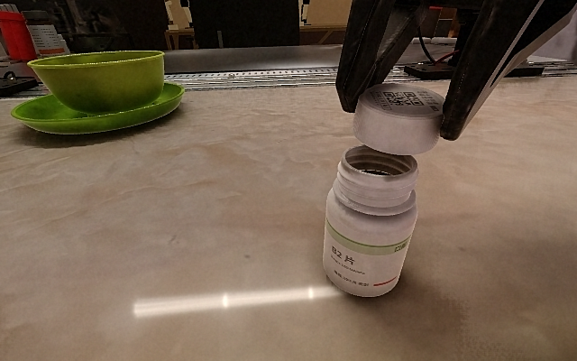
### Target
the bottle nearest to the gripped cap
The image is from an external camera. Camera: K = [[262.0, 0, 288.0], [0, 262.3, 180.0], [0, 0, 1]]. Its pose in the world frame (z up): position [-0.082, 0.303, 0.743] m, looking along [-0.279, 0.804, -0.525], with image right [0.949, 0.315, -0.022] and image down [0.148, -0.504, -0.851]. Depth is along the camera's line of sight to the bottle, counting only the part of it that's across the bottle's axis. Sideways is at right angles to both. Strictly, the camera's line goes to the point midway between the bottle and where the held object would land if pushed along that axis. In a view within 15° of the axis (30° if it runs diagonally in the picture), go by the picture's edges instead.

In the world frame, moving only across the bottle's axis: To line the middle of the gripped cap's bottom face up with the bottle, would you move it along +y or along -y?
-y
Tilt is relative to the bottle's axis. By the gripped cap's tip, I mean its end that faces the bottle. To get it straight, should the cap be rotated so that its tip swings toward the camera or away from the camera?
Toward the camera
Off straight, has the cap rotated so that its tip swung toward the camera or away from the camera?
Away from the camera
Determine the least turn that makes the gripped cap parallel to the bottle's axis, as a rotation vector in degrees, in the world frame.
[-8, -4, 0]
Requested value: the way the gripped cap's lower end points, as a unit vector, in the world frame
[-0.06, 0.13, -0.99]
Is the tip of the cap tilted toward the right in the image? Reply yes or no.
no
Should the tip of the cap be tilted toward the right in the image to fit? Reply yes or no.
yes
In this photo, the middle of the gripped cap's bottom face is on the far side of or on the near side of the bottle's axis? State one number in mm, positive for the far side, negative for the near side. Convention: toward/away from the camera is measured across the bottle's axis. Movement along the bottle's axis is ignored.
10.7
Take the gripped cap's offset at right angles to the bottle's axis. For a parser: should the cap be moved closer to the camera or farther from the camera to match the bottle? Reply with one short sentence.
It should be moved closer to the camera.
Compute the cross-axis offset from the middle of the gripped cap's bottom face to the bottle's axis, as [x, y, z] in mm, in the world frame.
[-3.4, -10.6, 0.0]
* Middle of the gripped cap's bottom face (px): [392, 132]
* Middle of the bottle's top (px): [378, 158]
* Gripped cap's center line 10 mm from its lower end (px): [401, 102]
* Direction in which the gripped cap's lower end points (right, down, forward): [0.01, 0.77, 0.64]
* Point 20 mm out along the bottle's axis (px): [390, 89]
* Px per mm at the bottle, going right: 3.5
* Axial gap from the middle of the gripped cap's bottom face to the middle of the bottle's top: 4.6 mm
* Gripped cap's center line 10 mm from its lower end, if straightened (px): [399, 101]
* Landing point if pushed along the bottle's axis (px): [390, 145]
